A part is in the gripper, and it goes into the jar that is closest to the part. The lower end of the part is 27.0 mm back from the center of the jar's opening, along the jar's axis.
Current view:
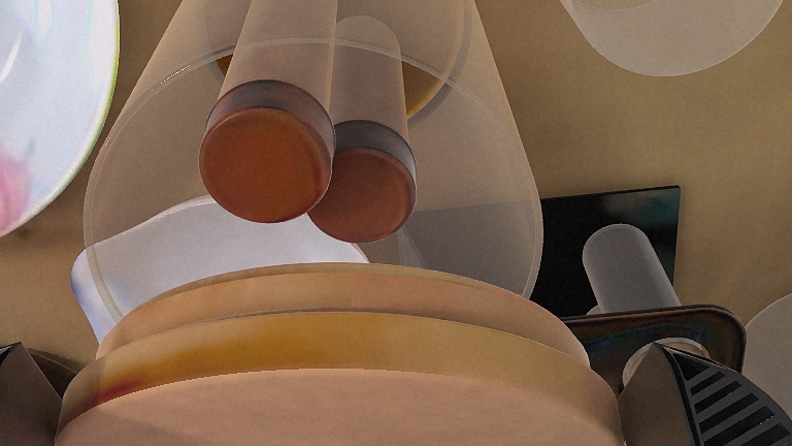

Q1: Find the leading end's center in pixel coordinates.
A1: (346, 373)

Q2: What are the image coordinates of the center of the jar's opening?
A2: (316, 255)

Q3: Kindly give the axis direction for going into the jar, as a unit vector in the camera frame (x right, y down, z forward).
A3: [-0.03, -0.52, 0.85]

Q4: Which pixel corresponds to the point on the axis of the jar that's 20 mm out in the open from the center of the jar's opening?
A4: (311, 311)

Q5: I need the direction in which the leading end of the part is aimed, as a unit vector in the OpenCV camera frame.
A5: [-0.01, -0.85, 0.52]

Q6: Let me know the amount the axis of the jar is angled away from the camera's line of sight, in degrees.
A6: 34°

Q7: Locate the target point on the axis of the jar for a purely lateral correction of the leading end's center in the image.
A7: (309, 334)

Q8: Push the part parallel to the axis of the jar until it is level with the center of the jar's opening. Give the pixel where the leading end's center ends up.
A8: (348, 291)

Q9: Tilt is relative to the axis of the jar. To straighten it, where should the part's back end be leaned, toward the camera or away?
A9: It should be leaned toward the camera.

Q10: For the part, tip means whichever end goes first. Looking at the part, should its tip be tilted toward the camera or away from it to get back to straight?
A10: away

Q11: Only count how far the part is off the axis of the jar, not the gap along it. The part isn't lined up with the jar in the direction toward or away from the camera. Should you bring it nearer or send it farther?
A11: Nearer

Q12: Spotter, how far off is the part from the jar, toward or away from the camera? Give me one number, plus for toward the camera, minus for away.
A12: -9.2 mm
